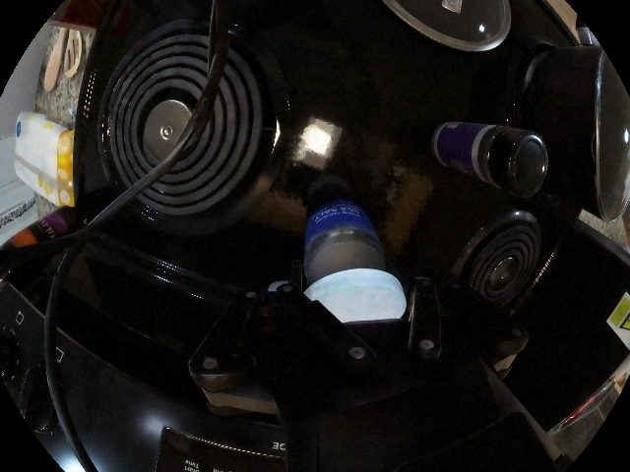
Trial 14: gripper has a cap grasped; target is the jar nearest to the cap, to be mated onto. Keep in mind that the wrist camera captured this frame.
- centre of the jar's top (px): (347, 277)
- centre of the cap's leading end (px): (351, 303)
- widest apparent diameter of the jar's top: 80 px
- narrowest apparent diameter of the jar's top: 64 px
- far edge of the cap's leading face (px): (356, 326)
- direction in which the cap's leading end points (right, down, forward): [-0.05, -0.64, 0.77]
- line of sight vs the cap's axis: 57 degrees
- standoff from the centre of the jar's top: 27.0 mm
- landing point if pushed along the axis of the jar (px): (346, 277)
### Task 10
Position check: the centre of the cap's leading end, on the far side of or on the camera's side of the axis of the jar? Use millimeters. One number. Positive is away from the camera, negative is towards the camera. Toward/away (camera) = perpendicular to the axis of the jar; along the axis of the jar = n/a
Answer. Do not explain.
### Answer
0.2
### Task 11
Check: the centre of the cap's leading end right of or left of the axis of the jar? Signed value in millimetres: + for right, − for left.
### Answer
-0.6
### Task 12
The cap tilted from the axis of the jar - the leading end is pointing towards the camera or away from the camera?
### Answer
towards
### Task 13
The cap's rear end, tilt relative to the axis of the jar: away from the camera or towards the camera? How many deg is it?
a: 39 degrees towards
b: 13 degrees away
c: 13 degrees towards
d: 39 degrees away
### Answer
b
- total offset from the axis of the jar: 0.6 mm
